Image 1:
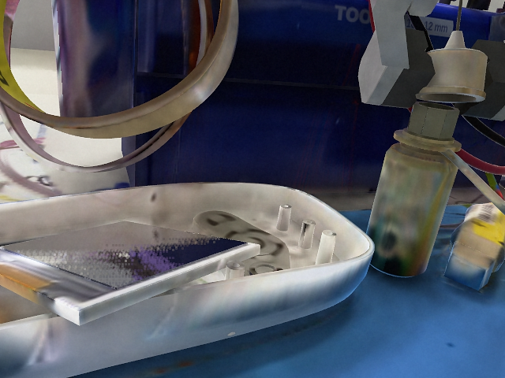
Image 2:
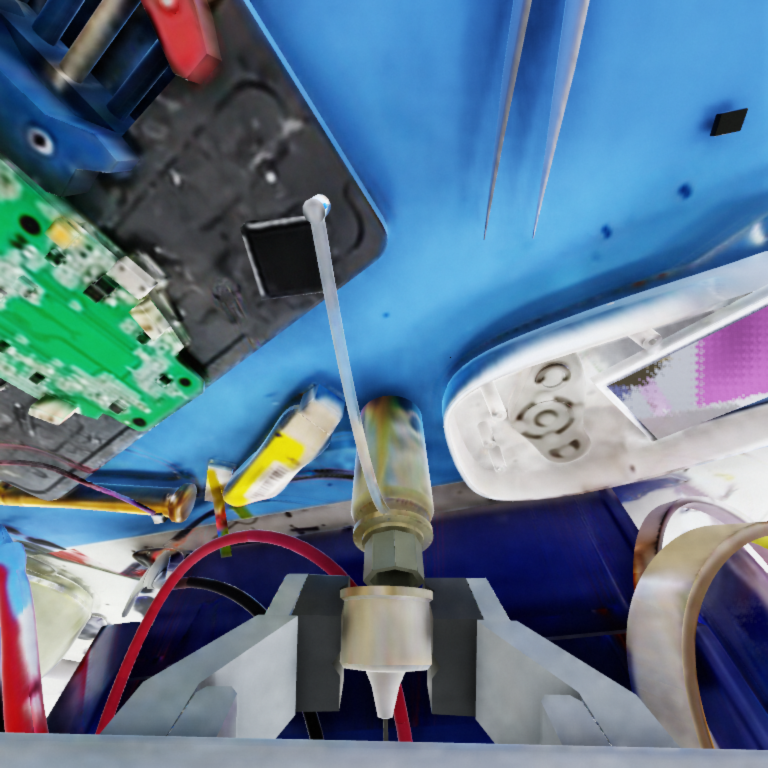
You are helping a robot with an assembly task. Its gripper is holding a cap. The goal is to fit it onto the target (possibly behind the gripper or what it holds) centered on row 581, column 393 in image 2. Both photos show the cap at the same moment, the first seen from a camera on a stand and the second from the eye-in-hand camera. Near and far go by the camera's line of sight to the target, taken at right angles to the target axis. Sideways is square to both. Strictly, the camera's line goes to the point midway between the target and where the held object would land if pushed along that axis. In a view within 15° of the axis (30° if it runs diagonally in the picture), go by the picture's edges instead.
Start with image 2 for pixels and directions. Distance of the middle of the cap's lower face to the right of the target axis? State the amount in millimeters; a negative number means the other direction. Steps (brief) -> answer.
Leading end at x=386, y=591, target at x=393, y=581
Gap along the axis ≈ 3.0 mm
Pushed straight on, it lands at x=386, y=577
Its miss has a component of 7.6 px to the left
Scale that way ≈ 4.5 px/mm
Offset = 7.6 / 4.5 = 1.7 mm
So: -1.7
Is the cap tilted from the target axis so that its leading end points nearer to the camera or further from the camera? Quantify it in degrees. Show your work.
If it were straight, the cap would be seen about 67° from end-on
It's seen about 84° from end-on
Its tail end leans 84 - 67 = 17° further from the camera, so its leading end points nearer to the camera
So: Nearer, 17 degrees
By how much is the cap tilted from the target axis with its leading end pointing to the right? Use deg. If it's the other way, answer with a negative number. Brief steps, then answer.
Leading end at x=386, y=591
20 mm back along its center line: x=385, y=723
If it were straight, that would be at x=386, y=722
The difference has a component of 2.4 px to the left
At about 5.82 px/mm, that's 2.4 / 5.82 = 0.4 mm
Its tail end leans asin(0.4 / 20) = 1° that way, so its leading end points to the right
So: 1
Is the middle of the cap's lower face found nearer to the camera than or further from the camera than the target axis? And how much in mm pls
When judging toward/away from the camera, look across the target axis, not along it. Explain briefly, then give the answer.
Image 2: leading end at x=386, y=591, target at x=393, y=581
Image 1: leading end at x=447, y=97, target at x=436, y=106
Let g be the gap along the axis, d the offset away from image 2's camera, and s the offset to the right in image 2
s ≈ -1.7 mm
In image 2 it looks 1.9 mm out along the axis: 0.91 g + 0.41 d = 1.9
In image 1 it looks 2.5 mm across the axis (right is positive): -0.5 d - 0.87 s = 2.5
Solving: g = 3.0 mm, d = -2.0 mm
So: Nearer, 2.0 mm
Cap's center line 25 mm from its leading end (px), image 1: x=460, y=11
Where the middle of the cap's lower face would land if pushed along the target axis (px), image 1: x=444, y=107
